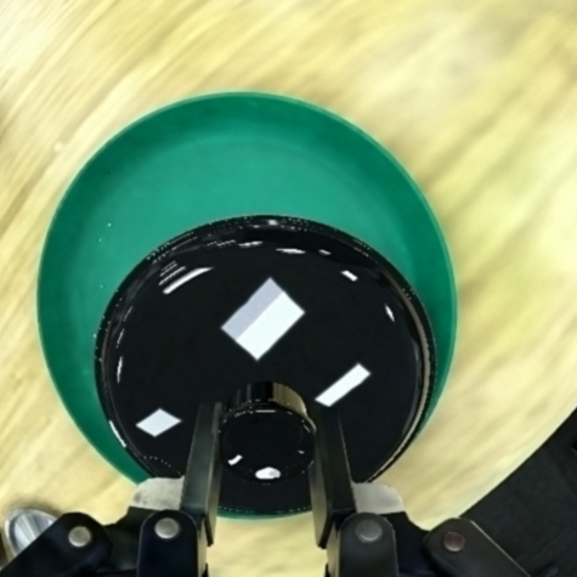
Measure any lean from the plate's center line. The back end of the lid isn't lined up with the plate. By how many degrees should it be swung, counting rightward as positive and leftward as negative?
-8.3°
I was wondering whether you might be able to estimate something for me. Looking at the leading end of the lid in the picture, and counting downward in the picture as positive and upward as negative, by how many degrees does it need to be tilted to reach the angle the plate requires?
+11.9°
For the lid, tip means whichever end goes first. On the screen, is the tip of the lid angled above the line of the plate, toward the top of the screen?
Yes
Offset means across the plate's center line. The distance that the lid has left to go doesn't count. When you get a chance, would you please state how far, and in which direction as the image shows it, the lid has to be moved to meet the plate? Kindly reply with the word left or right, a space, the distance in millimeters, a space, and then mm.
left 21 mm
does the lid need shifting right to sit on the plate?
no
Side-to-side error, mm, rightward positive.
21 mm
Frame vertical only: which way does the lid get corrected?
Toward the top
